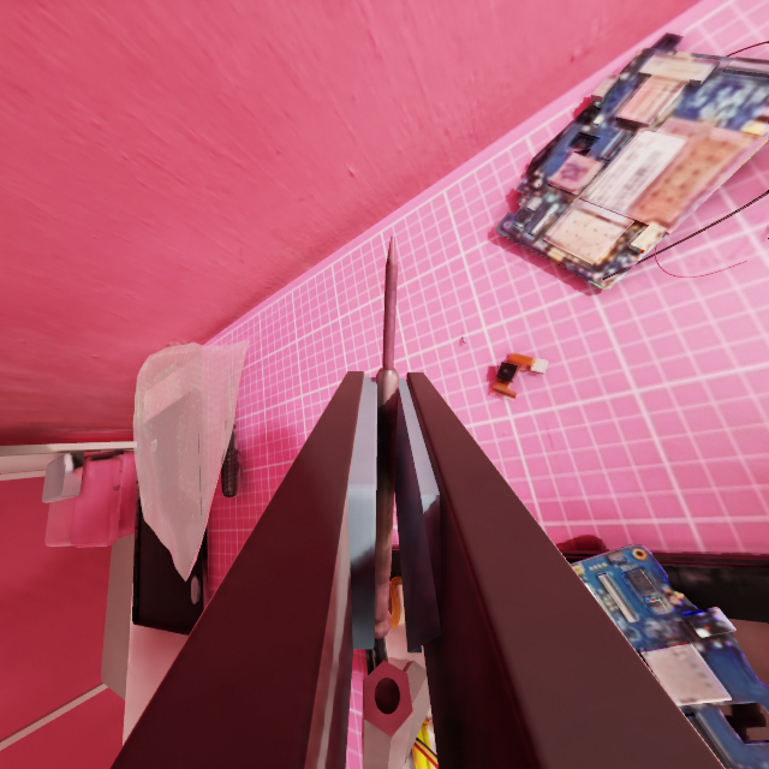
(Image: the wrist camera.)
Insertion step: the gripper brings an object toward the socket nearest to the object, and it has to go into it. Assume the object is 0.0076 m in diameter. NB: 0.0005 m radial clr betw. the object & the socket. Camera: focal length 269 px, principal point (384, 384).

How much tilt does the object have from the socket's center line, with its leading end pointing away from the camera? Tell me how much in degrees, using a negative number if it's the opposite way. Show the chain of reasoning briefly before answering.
If it were straight, the object would be seen about 26° from end-on
It's seen about 30° from end-on
Its rear end leans 30 - 26 = 4° further from the camera, so its leading end points nearer to the camera
=> -4
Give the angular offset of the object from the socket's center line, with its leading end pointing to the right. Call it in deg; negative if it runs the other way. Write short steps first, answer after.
Leading end at (378, 625)
50 mm back along its center line: (383, 493)
If it were straight, that would be at (385, 504)
The difference has a component of 3.2 px to the left
At about 4.0 px/mm, that's 3.2 / 4.0 = 0.8 mm
Its rear end leans asin(0.8 / 50) = 1° that way, so its leading end points to the right
=> +1
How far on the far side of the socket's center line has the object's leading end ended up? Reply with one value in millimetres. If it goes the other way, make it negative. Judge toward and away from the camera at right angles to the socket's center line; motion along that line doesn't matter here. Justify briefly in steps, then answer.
Leading end at (378, 625), socket at (387, 695)
Gap along the axis ≈ 28.9 mm
Pushed straight in, it lands at (375, 674)
Its miss has a component of 19.2 px further from the camera
Scale that way ≈ 4.07 px/mm
Offset = 19.2 / 4.07 = 4.7 mm
=> +4.7
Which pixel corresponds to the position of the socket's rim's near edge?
(386, 714)
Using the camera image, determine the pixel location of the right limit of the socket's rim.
(400, 697)
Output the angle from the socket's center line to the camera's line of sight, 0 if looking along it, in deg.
19 deg
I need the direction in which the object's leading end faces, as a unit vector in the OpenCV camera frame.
[-0.03, 0.95, 0.30]
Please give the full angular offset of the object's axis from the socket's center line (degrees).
4 deg
